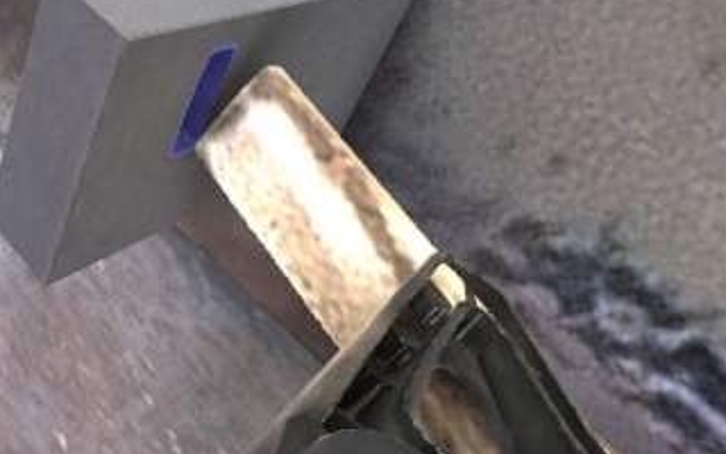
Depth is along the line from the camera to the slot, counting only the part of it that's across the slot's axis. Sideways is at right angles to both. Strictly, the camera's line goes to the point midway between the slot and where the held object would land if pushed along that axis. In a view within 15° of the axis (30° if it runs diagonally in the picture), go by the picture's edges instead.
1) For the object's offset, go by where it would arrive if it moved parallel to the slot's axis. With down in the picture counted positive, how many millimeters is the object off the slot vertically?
-3.2 mm
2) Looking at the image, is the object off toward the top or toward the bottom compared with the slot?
It's off toward the top of the image.
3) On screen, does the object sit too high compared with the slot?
Yes
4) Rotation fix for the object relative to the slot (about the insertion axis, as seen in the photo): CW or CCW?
CCW
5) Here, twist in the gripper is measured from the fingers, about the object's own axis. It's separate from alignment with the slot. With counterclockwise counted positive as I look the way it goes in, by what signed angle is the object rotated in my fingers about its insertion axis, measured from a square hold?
-7°
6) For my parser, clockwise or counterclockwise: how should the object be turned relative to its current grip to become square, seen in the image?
counterclockwise
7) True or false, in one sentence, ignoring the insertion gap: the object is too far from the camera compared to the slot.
True, it is too far from the camera.
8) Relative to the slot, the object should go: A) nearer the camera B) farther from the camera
A
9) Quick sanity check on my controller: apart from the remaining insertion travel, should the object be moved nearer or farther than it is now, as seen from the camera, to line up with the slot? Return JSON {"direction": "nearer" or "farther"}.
{"direction": "nearer"}
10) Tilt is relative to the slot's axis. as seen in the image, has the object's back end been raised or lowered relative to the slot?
it's been lowered.
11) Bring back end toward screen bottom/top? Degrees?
Toward screen top, 10°
